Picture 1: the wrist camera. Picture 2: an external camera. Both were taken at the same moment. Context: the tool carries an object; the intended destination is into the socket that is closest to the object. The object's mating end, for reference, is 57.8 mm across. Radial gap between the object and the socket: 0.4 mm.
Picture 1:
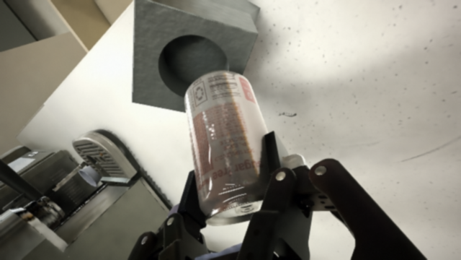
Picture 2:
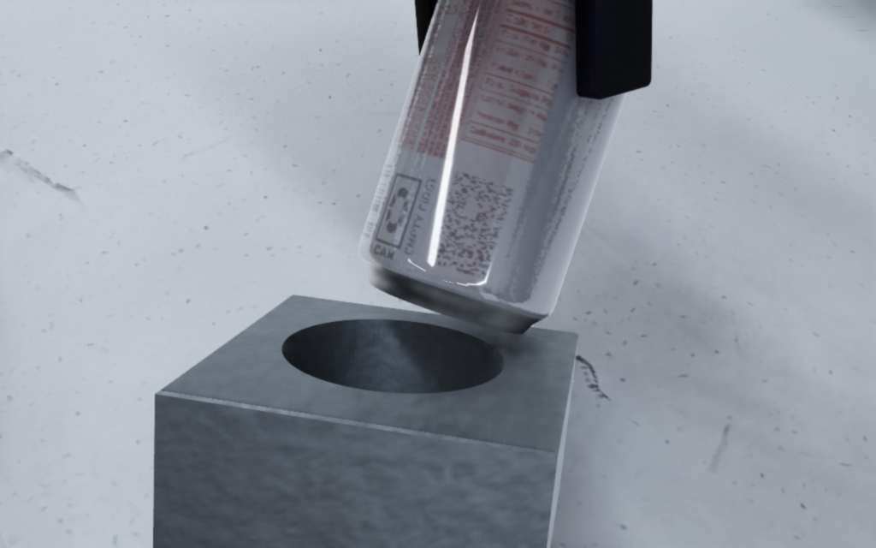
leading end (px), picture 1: [216, 90]
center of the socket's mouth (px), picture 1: [194, 70]
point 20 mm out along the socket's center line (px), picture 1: [193, 83]
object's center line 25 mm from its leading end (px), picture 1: [222, 113]
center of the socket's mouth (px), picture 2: [394, 352]
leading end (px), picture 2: [446, 308]
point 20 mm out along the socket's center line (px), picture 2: [399, 279]
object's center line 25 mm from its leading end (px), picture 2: [473, 224]
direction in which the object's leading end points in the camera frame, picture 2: [-0.31, 0.95, 0.05]
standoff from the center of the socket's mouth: 7.5 mm
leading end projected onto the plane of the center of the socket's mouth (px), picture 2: [443, 333]
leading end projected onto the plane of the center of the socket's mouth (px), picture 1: [216, 85]
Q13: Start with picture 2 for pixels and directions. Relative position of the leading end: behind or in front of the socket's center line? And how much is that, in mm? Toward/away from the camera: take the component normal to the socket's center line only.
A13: 19.9 mm behind
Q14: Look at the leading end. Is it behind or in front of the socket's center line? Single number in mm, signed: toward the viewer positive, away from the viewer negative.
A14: -19.9
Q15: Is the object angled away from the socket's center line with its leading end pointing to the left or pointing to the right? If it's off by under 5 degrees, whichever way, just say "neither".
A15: left
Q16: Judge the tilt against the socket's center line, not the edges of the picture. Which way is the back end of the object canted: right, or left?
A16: It's canted right.
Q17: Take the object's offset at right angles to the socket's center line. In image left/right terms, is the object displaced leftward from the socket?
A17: No
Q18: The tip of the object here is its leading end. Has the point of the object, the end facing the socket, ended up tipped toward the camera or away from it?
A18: Toward the camera
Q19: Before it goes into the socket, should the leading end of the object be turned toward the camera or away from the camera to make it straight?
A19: away
